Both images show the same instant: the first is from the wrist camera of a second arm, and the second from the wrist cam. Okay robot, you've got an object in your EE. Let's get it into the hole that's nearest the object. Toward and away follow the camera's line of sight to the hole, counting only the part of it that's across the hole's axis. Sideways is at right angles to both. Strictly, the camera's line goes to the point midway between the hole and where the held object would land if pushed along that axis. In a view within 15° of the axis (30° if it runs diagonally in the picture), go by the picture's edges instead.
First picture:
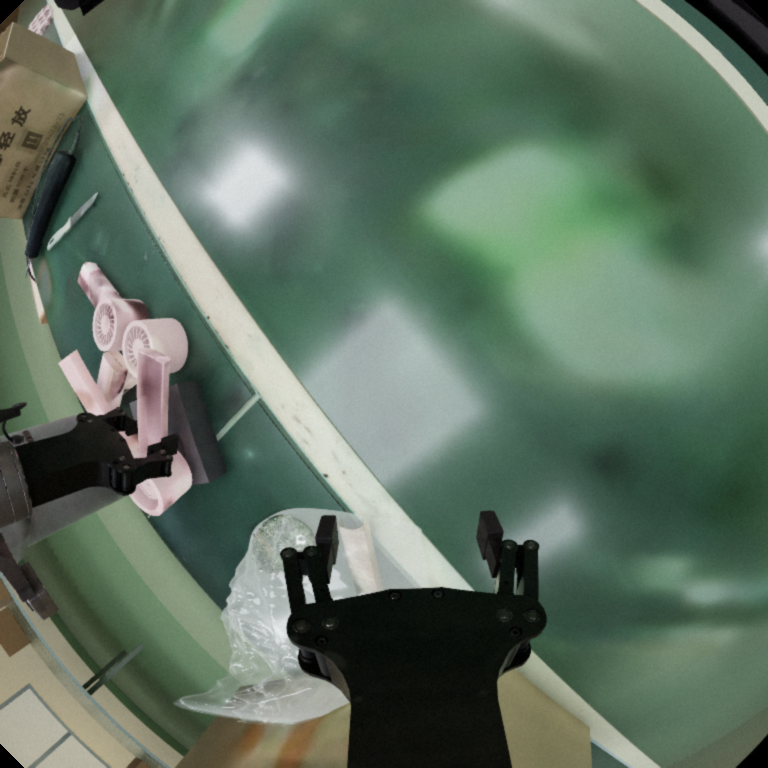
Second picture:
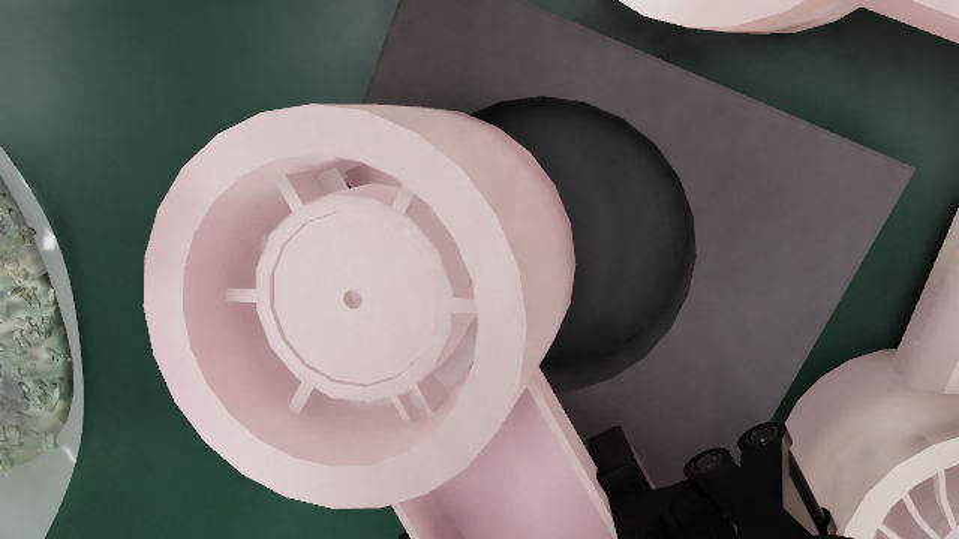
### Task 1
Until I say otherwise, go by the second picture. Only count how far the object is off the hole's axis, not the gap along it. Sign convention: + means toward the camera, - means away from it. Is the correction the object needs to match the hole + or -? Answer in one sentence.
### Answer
The correction is +.
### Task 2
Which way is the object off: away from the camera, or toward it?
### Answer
away
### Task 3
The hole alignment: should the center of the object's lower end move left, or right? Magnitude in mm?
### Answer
Right, 20.5 mm
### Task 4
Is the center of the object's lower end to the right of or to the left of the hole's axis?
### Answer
Left
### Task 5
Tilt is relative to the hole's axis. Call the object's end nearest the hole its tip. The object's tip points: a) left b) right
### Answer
b
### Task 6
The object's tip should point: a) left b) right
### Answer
a
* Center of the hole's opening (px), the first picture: (165, 447)
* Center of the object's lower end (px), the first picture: (170, 467)
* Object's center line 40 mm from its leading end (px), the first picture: (146, 486)
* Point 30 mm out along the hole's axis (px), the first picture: (145, 455)
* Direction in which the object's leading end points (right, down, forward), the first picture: [0.21, -0.31, 0.93]
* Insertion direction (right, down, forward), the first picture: [0.24, -0.16, 0.96]
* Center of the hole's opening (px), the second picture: (539, 252)
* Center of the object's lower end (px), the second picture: (426, 259)
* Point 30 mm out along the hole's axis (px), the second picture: (531, 294)
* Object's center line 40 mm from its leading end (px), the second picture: (345, 303)
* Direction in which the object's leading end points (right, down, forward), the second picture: [0.26, -0.18, 0.95]
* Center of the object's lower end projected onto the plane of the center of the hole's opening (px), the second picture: (433, 249)
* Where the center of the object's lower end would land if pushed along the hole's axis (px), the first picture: (176, 464)
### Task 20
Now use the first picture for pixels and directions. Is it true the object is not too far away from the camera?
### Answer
Yes
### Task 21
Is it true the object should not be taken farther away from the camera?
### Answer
No
